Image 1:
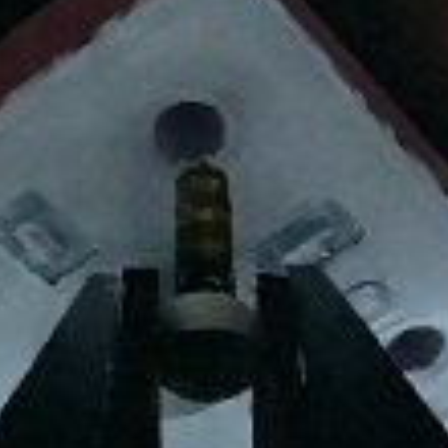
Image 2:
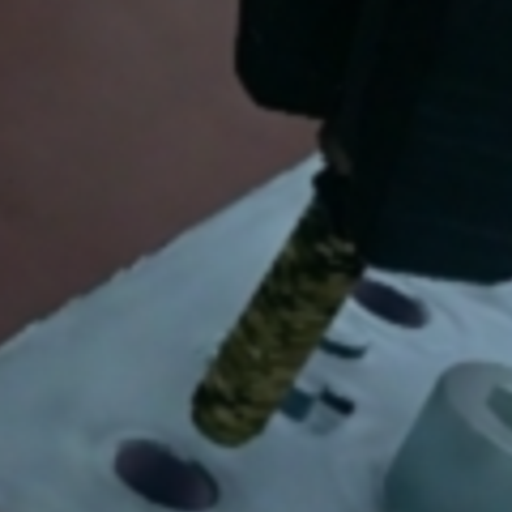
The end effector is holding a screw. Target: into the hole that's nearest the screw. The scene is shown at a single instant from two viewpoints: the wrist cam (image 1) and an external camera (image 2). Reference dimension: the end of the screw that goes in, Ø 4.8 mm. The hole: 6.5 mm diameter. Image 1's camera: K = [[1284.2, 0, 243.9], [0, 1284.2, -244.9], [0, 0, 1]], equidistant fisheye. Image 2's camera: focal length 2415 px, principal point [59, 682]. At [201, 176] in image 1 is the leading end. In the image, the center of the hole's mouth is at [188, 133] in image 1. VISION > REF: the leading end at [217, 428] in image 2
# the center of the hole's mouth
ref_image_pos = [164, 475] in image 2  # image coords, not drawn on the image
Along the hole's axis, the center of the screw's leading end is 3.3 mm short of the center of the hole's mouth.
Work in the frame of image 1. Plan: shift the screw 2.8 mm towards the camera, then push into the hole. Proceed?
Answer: No. Tilt the screw's tail end 6.3° right, pivoting on its leading end. Then make that move, and slide it straight in.
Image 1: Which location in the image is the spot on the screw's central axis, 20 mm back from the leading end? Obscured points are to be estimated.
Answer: [205, 326]
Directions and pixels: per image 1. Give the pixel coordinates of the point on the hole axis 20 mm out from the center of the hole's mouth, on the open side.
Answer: [219, 271]
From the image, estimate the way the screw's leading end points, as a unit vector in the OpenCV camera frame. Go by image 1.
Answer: [-0.05, -0.30, 0.95]
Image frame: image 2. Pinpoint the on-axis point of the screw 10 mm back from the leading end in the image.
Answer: [294, 305]
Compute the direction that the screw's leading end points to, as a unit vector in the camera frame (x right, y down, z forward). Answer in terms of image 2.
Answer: [-0.41, 0.66, 0.63]
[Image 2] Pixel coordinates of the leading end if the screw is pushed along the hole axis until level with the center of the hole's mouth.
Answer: [196, 470]
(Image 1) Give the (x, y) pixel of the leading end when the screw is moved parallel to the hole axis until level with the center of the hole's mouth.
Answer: [196, 156]
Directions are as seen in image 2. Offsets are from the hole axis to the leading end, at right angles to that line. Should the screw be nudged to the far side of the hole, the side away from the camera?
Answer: No
